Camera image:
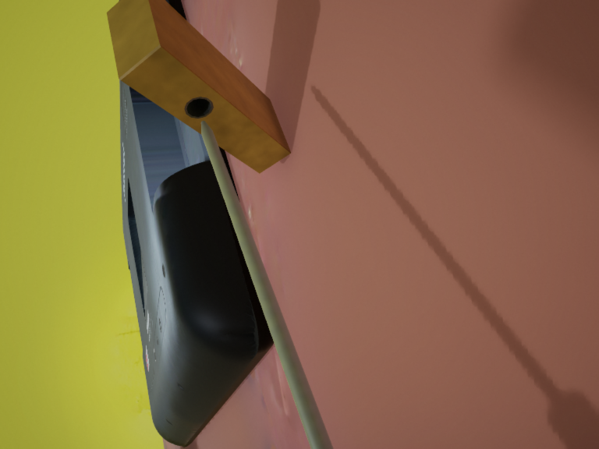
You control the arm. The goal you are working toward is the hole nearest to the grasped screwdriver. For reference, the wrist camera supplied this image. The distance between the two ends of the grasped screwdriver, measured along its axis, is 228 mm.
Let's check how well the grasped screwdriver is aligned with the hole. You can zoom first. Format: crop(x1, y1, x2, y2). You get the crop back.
crop(140, 70, 250, 180)
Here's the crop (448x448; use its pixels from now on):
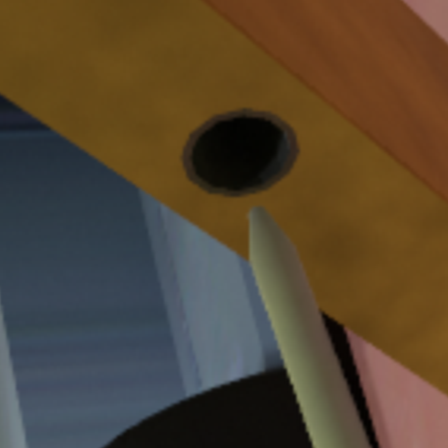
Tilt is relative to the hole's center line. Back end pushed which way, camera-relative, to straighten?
Away from the camera.
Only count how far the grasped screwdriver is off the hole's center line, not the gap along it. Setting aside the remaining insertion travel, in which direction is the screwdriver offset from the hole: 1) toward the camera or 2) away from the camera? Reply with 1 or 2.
1
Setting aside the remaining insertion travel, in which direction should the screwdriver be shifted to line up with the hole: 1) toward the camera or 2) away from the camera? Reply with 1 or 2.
2
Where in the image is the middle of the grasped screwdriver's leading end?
[257, 213]
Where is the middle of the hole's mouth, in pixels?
[240, 154]
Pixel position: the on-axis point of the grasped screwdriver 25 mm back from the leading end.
[319, 383]
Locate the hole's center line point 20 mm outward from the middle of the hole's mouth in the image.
[288, 318]
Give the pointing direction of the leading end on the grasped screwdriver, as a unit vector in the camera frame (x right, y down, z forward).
[-0.33, -0.69, 0.64]
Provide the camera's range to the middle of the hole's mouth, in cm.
18.0 cm
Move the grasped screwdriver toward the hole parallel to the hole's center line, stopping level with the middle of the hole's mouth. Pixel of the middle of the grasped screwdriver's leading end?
[236, 140]
